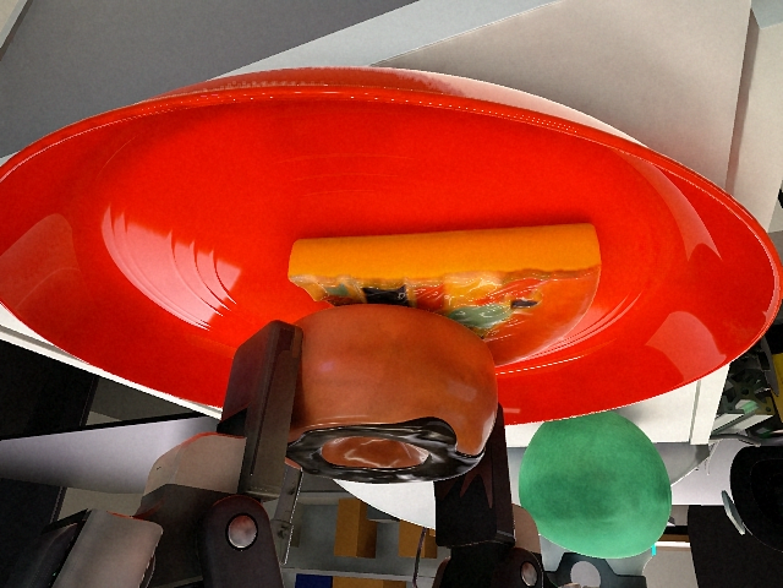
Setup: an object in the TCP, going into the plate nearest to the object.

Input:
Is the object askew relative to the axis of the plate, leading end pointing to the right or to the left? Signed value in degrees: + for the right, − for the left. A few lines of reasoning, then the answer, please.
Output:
Leading end at [378, 361]
20 mm back along its center line: [374, 436]
If it were straight, that would be at [373, 438]
The difference has a component of 1.1 px to the right
At about 4.07 px/mm, that's 1.1 / 4.07 = 0.3 mm
Its back end leans asin(0.3 / 20) = 1° that way, so its leading end points to the left
So: -1

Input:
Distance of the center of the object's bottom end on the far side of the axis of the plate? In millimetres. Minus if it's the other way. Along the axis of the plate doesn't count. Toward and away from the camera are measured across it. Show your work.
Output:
Leading end at [378, 361], plate at [377, 350]
Gap along the axis ≈ 4.0 mm
Pushed straight in, it lands at [379, 347]
Its miss has a component of 2.6 px nearer to the camera
Scale that way ≈ 1.34 px/mm
Offset = 2.6 / 1.34 = 1.9 mm
So: -1.9

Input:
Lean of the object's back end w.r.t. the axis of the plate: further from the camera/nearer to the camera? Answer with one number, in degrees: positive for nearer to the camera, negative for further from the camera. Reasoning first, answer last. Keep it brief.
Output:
Leading end at [378, 361]
20 mm back along its center line: [374, 436]
If it were straight, that would be at [373, 438]
The difference has a component of 1.9 px nearer to the camera
At about 0.87 px/mm, that's 1.9 / 0.87 = 2.2 mm
Its back end leans asin(2.2 / 20) = 6° that way, so its leading end points further from the camera
So: 6

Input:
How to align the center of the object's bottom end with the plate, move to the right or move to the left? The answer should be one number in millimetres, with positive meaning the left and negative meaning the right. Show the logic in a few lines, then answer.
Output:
Leading end at [378, 361], plate at [377, 350]
Gap along the axis ≈ 4.0 mm
Pushed straight in, it lands at [379, 347]
Its miss has a component of 1.6 px to the right
Scale that way ≈ 3.72 px/mm
Offset = 1.6 / 3.72 = 0.4 mm
So: 0.4
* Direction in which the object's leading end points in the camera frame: [0.04, -0.84, 0.55]
